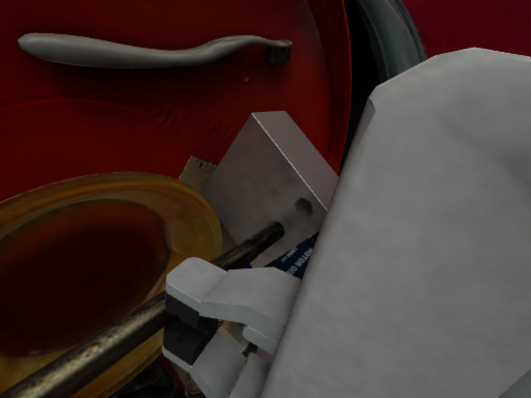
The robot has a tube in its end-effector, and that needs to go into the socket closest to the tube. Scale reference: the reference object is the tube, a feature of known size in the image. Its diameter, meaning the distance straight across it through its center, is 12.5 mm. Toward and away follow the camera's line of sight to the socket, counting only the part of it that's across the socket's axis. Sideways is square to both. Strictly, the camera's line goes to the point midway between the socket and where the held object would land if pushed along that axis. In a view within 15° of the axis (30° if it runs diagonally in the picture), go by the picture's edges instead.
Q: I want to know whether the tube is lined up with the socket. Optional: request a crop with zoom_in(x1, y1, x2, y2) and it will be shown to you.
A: zoom_in(220, 170, 330, 280)
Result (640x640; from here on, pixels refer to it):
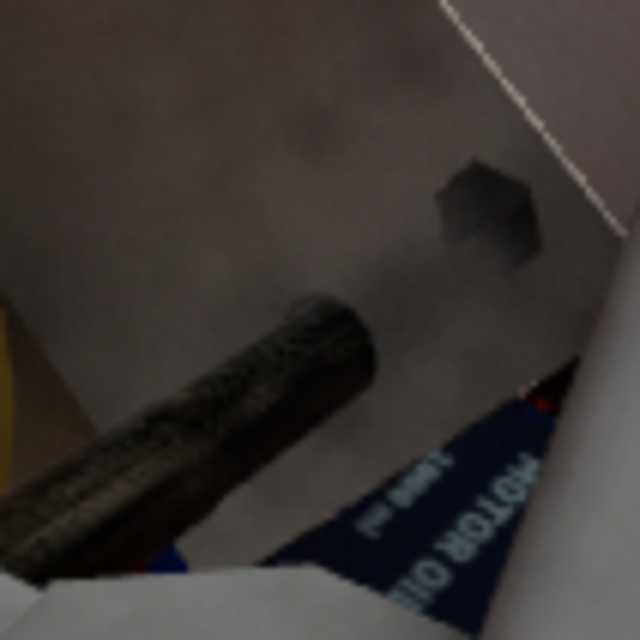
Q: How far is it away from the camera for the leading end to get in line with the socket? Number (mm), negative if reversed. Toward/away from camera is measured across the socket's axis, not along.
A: 4
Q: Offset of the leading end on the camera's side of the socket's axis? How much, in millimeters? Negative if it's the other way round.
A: 4
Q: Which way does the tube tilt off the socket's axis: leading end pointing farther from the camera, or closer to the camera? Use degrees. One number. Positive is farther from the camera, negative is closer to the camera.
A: -1
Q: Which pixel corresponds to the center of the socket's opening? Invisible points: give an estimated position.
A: [329, 346]
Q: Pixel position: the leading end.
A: [339, 347]
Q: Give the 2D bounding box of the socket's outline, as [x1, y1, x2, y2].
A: [284, 293, 376, 398]
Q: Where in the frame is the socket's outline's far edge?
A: [296, 368]
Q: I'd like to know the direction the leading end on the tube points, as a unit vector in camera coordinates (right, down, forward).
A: [0.63, -0.32, 0.71]
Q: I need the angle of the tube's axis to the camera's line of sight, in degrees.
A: 46
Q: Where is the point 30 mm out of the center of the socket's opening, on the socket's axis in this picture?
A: [153, 462]
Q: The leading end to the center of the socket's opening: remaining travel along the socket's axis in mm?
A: 3 mm
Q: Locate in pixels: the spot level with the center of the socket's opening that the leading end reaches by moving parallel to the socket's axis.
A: [352, 338]
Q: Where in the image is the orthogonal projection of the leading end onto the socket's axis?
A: [315, 355]
